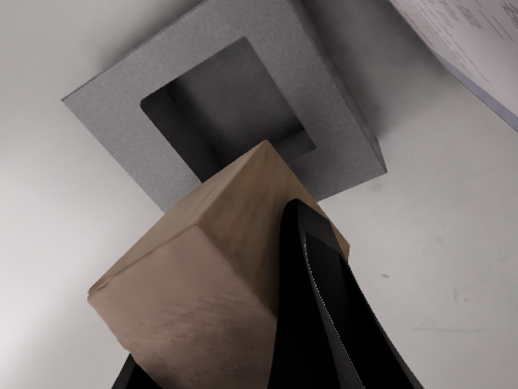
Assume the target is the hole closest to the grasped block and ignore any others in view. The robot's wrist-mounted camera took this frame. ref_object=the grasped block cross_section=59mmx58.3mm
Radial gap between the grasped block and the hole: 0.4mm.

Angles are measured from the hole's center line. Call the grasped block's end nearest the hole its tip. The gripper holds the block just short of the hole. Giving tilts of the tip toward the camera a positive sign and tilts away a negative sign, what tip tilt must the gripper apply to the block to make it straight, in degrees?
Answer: +4°
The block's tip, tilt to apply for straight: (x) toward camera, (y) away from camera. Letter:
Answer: x
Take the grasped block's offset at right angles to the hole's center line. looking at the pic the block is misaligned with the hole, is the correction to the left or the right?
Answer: to the left
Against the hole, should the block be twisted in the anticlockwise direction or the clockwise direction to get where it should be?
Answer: clockwise
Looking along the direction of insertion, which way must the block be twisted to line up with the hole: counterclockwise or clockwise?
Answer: clockwise
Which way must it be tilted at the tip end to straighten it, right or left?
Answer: left
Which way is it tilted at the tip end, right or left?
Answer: right
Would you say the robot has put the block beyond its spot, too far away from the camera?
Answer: Yes
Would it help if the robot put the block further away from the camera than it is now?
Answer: No
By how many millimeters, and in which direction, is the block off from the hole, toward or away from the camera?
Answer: 31 mm away from the camera
